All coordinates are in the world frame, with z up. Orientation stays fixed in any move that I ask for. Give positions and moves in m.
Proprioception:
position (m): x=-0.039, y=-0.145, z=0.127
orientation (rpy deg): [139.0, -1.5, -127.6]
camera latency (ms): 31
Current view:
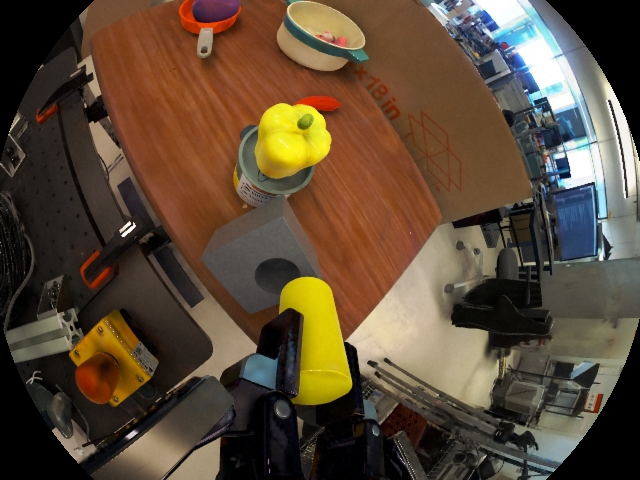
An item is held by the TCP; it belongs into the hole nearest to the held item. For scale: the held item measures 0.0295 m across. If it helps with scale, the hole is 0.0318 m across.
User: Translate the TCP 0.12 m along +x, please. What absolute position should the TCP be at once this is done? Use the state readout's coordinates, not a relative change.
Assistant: x=0.081, y=-0.145, z=0.127
